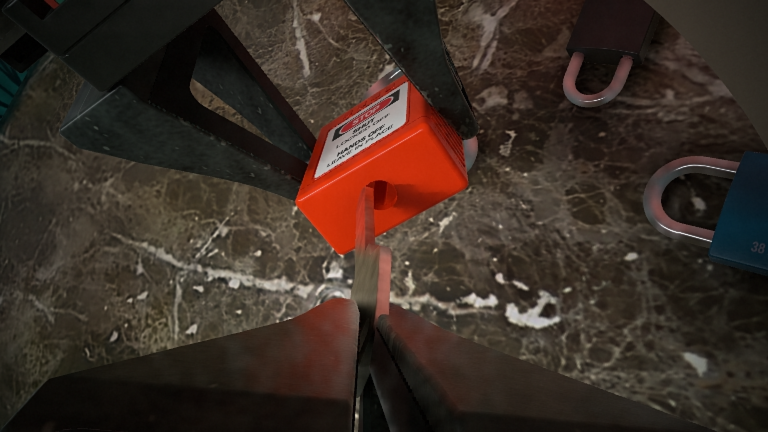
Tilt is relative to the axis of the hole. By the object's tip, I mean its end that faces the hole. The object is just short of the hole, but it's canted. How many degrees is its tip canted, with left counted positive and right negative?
+5°
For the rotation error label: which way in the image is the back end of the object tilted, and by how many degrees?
Right, 5°
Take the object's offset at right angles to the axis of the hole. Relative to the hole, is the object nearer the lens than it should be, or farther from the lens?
Nearer
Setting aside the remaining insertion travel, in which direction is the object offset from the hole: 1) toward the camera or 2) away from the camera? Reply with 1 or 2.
1
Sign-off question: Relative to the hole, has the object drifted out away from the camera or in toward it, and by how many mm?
In toward the camera, 1.7 mm
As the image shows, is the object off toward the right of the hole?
No
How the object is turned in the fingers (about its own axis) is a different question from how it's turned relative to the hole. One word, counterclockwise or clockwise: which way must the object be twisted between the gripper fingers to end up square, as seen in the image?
counterclockwise
